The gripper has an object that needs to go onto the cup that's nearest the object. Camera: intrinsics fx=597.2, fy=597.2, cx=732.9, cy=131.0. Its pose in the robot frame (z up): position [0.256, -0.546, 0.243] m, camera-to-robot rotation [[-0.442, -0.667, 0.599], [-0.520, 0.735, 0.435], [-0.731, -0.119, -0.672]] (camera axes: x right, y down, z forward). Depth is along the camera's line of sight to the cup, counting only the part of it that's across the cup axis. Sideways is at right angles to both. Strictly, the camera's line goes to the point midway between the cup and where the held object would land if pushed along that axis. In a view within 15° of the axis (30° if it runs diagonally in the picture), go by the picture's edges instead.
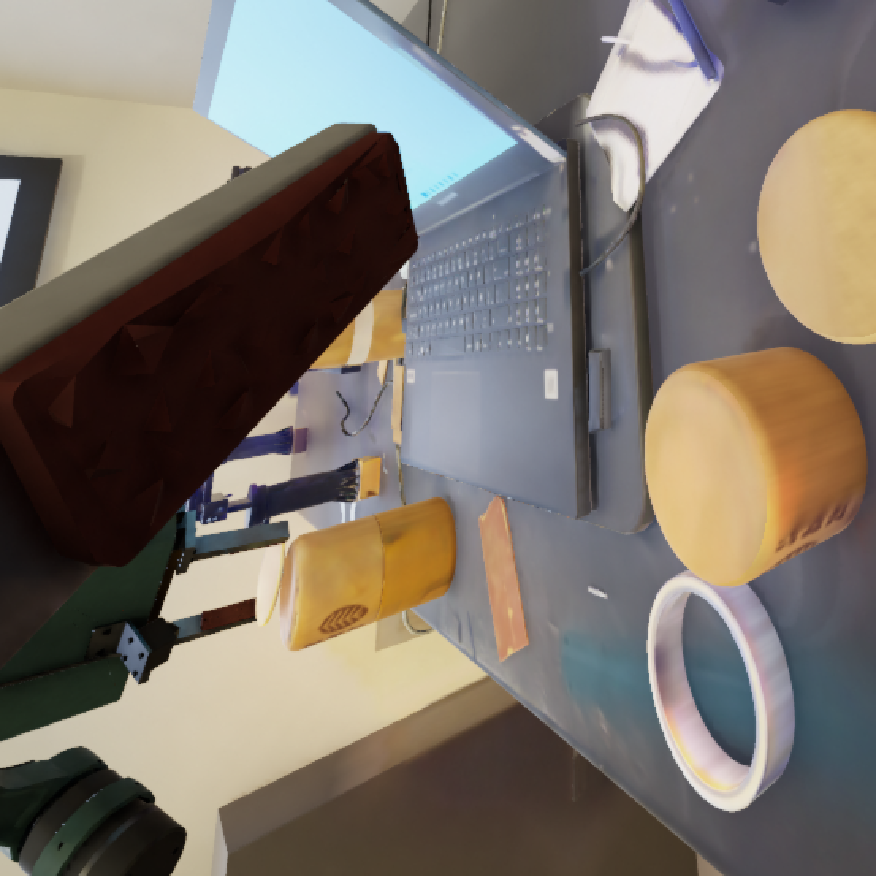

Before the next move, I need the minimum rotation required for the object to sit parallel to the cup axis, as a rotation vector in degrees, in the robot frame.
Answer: [-5, -4, 0]
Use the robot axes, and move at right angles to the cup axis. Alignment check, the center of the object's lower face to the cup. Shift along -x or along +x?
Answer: -x
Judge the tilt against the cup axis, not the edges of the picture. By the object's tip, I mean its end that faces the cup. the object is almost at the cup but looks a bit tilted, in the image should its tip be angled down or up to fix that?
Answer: its tip should be angled up.
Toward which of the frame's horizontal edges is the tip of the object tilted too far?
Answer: Toward the bottom edge
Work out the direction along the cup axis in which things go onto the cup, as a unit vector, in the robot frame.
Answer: [0.00, 0.00, -1.00]
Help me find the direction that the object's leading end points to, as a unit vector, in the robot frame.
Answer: [-0.07, 0.09, -0.99]
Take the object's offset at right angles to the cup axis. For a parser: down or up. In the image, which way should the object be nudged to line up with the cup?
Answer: down
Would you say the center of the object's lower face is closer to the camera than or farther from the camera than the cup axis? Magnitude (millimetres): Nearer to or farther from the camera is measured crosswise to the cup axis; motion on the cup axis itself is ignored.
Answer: Can't tell exactly from this view: somewhere between 5 mm farther and 35 mm farther. A closer look or another angle would help.
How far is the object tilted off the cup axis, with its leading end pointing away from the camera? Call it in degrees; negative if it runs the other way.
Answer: 4.0
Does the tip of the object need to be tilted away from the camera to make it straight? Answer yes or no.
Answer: no
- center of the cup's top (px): (286, 594)
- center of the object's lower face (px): (272, 574)
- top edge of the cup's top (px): (289, 545)
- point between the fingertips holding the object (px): (272, 570)
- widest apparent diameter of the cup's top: 102 px
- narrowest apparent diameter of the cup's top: 15 px
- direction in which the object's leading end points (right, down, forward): [0.71, 0.23, 0.67]
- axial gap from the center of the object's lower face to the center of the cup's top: 9 mm
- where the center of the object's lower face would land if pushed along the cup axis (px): (284, 570)
